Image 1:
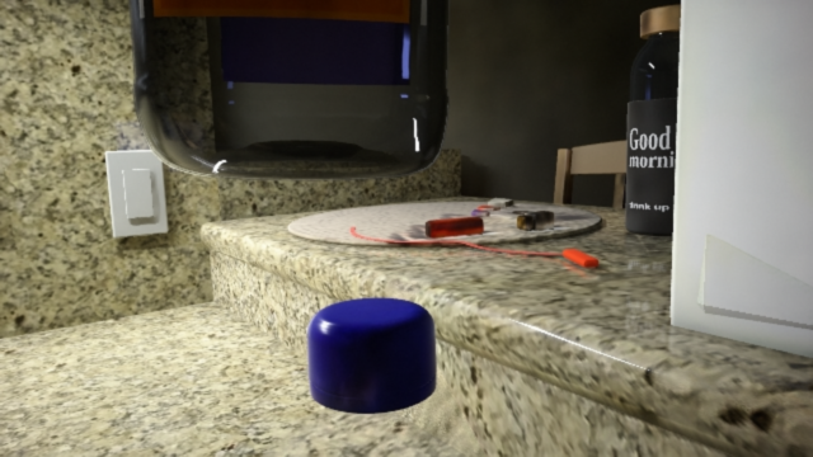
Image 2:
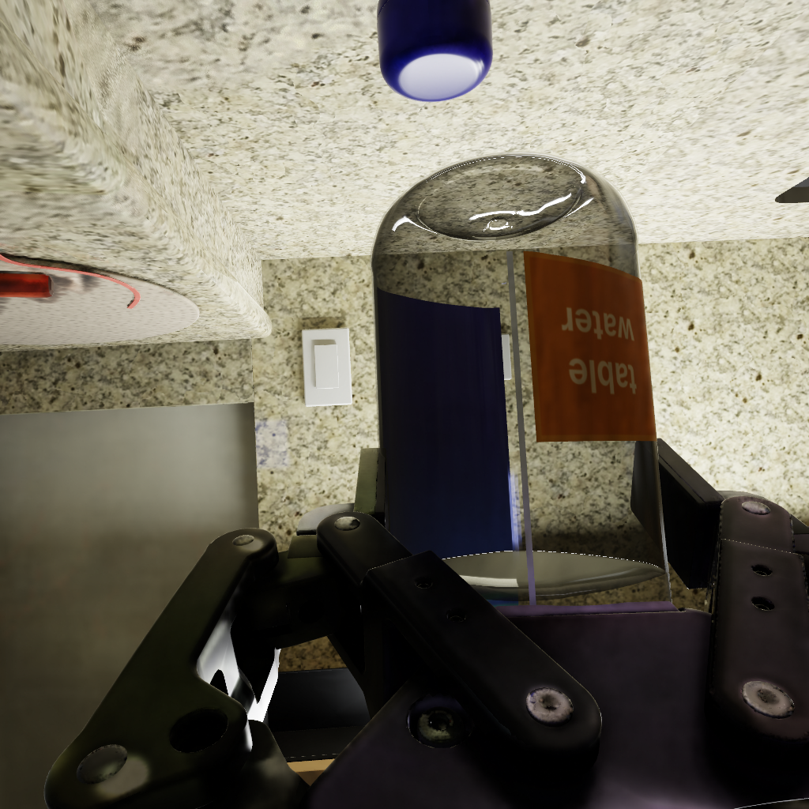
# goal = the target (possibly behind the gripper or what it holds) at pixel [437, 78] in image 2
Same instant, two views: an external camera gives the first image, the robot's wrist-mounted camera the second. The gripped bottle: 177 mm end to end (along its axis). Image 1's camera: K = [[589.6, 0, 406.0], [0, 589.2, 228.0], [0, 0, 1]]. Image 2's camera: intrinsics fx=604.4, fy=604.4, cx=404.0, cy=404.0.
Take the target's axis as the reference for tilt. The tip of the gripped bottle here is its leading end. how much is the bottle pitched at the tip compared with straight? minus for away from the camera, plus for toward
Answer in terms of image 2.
-4°
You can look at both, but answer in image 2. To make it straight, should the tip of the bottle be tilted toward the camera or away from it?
The tip should be tilted 4° toward the camera.
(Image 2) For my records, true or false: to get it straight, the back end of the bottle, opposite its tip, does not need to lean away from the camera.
False
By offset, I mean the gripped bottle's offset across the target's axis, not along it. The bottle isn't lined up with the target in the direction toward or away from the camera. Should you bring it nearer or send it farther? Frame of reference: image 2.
Nearer
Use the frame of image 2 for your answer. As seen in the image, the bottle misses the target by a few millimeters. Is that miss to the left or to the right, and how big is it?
To the right, 14.1 mm
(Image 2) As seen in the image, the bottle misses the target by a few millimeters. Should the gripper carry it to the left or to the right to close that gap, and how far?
To the left, 14.1 mm
